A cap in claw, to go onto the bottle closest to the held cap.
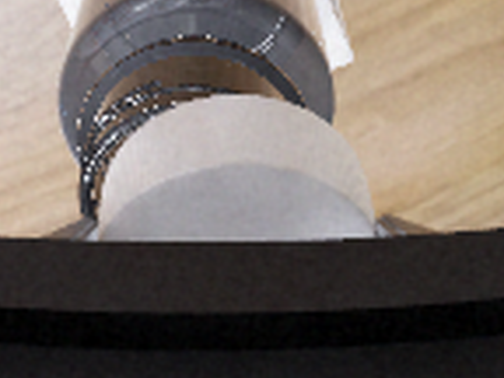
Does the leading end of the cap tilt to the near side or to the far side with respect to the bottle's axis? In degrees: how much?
far side, 1°

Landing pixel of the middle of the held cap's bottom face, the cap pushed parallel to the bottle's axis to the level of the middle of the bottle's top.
(234, 191)

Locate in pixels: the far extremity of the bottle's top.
(193, 291)

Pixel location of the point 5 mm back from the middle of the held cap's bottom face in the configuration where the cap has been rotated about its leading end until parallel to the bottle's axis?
(235, 226)

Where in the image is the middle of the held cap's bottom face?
(235, 207)

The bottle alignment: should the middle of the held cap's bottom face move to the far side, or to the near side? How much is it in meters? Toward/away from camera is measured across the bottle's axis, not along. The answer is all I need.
far side, 0.0021 m

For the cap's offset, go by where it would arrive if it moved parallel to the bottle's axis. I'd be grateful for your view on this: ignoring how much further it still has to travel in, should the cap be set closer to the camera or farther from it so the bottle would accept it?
farther

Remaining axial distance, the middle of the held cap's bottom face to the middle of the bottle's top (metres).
0.0042 m

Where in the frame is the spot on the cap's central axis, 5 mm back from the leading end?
(236, 226)

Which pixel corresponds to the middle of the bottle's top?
(192, 203)
